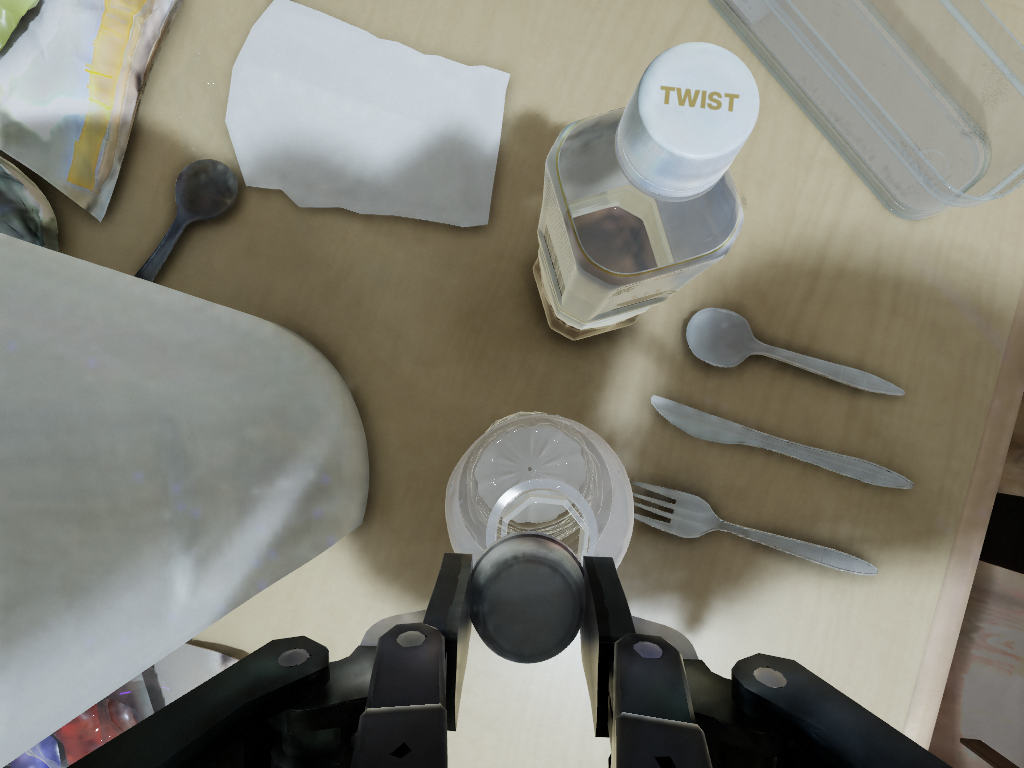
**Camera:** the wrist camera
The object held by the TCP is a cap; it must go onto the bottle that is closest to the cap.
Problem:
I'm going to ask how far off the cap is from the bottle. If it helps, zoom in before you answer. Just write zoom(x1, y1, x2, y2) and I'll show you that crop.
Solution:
zoom(390, 440, 700, 750)
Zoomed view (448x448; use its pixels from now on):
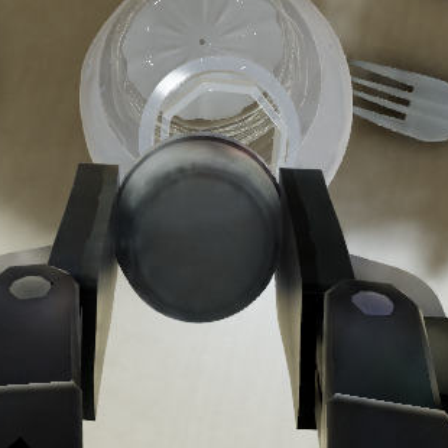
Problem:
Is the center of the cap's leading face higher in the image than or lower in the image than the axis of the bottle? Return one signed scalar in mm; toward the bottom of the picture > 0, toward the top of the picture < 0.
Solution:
10
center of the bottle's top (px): [222, 147]
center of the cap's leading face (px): [198, 219]
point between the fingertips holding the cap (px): [199, 214]
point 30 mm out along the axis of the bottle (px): [233, 194]
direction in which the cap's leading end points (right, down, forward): [0.00, 0.02, 1.00]
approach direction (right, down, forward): [0.00, 0.05, 1.00]
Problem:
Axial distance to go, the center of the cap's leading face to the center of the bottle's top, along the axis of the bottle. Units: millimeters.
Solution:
Hard to tell from nearly end-on: roughly 0 to 15 mm. A look from the side would settle it.
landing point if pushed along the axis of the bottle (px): [197, 204]
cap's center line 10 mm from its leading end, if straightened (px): [199, 238]
